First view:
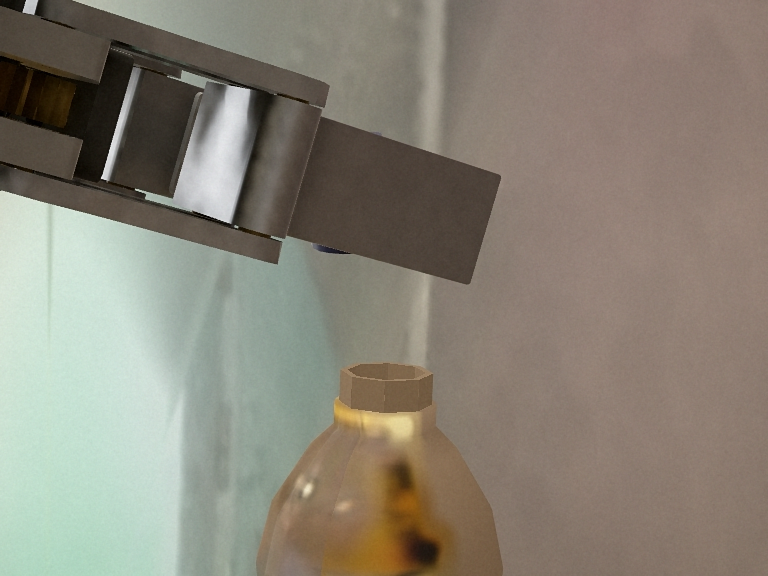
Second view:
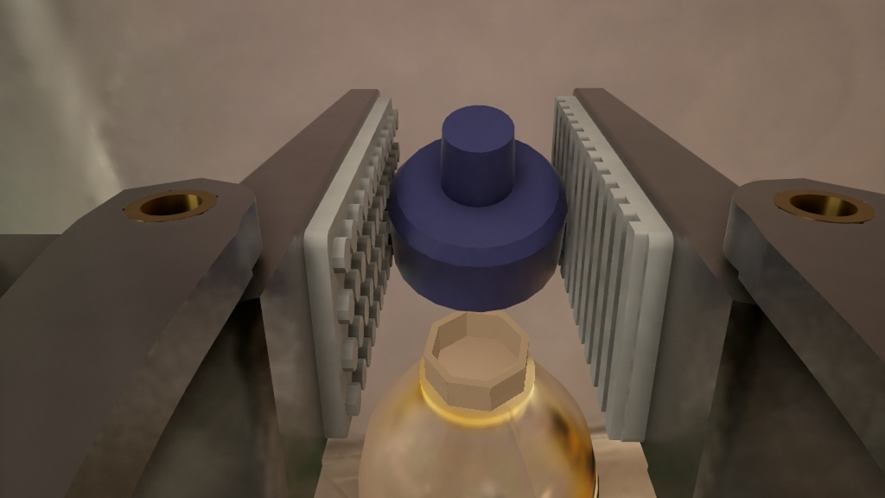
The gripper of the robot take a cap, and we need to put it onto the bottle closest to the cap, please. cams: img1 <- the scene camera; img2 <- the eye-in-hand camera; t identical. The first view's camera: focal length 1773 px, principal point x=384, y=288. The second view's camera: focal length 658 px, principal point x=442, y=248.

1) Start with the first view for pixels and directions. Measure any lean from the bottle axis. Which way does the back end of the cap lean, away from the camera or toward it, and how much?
Toward the camera, 6 degrees.
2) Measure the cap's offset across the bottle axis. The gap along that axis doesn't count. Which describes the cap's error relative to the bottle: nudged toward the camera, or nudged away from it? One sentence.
It's nudged toward the camera.
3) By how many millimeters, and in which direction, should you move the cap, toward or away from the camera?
2.4 mm away from the camera
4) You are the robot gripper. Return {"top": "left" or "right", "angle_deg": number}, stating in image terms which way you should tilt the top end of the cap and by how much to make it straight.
{"top": "right", "angle_deg": 8}
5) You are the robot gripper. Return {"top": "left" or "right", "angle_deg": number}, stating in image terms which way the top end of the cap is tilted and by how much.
{"top": "left", "angle_deg": 8}
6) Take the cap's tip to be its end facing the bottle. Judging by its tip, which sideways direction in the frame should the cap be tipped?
Left
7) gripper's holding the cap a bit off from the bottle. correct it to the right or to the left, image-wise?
to the right
